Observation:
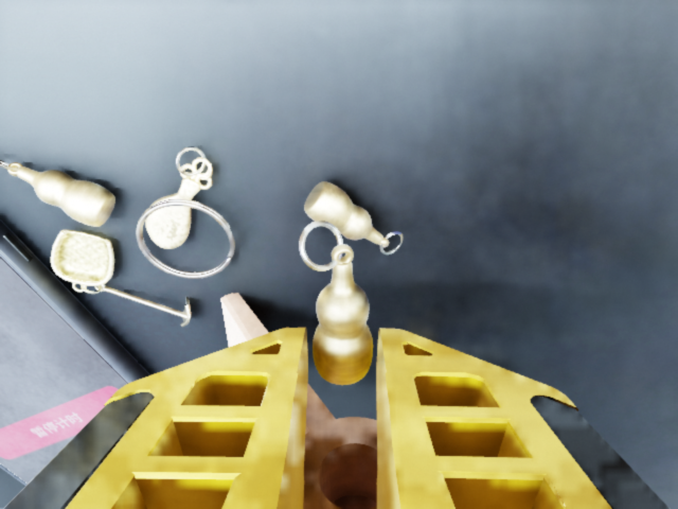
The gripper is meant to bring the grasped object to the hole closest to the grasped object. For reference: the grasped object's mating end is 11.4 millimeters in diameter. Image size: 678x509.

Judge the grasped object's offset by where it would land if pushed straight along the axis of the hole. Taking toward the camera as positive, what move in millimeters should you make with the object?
7.6 mm
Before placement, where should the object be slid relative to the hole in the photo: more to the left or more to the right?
It should be slid more to the right.
